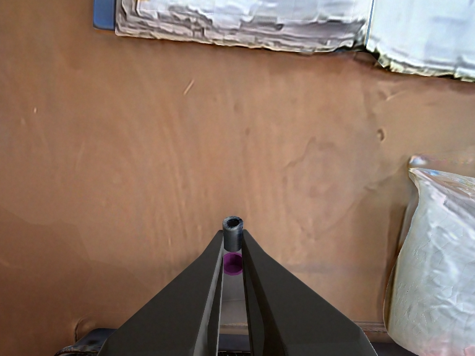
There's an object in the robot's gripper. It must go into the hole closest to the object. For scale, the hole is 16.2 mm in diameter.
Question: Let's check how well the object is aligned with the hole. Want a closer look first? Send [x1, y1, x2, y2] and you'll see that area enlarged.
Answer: [190, 200, 290, 300]
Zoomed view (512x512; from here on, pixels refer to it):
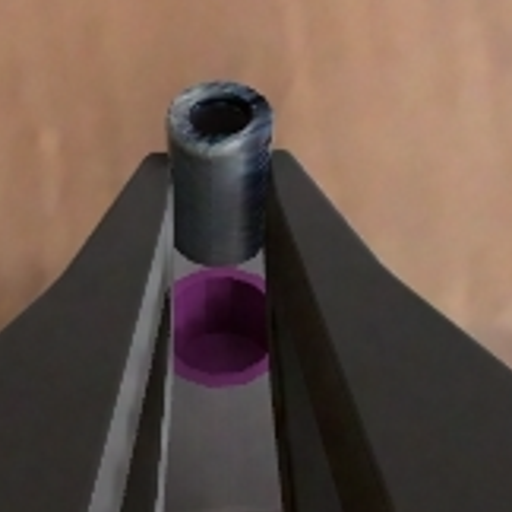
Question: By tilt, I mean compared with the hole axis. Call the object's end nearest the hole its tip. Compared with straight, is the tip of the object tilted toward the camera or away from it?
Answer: The tip is tilted 3° away from the camera.
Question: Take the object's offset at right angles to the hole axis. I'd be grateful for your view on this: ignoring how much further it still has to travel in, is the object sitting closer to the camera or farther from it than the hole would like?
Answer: closer
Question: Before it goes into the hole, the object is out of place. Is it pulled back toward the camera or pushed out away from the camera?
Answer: Pulled back
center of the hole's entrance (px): (221, 322)
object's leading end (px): (219, 229)
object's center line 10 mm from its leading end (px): (219, 168)
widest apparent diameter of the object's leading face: 101 px
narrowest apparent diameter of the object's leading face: 78 px
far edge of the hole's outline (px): (221, 276)
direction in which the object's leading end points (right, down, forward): [-0.02, 0.90, 0.44]
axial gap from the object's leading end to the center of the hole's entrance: 20.4 mm
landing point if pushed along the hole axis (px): (218, 346)
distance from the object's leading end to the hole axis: 3.8 mm
